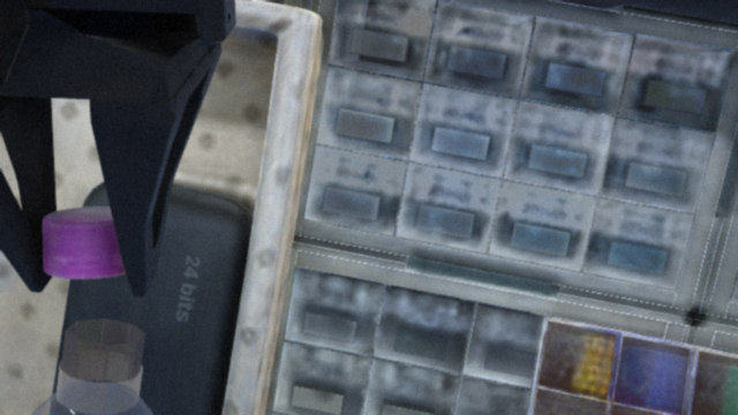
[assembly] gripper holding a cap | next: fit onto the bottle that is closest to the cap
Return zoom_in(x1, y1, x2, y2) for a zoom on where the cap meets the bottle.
zoom_in(0, 160, 210, 370)
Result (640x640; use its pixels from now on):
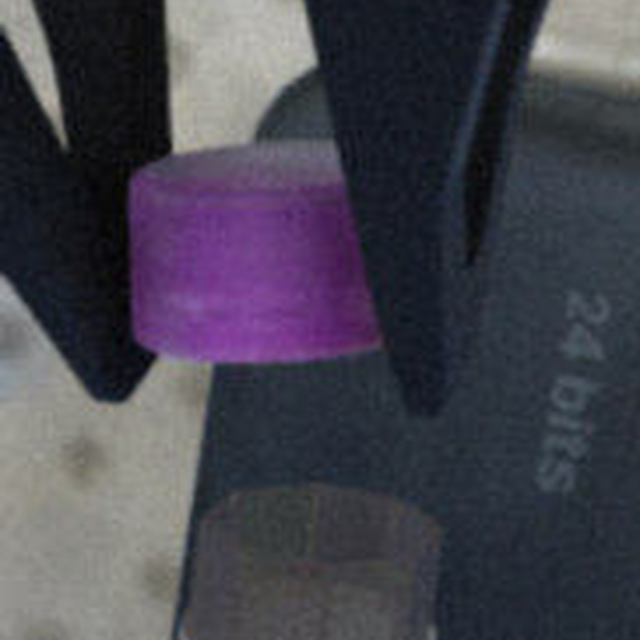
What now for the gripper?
Tilt the cap's rear end 9 degrees right and 3 degrees closer to the camera, pivoting on its bottom. Shift the cap 5.7 mm right and 1.3 mm farther from the camera. Then guide it straight on.
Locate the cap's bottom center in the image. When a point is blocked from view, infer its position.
[289, 325]
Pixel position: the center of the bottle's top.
[323, 524]
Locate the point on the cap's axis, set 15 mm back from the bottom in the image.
[281, 183]
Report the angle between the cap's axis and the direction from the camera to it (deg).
76 degrees
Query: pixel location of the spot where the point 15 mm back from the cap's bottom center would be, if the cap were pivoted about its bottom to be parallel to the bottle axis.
[305, 185]
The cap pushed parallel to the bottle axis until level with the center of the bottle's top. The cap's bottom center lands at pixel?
[266, 524]
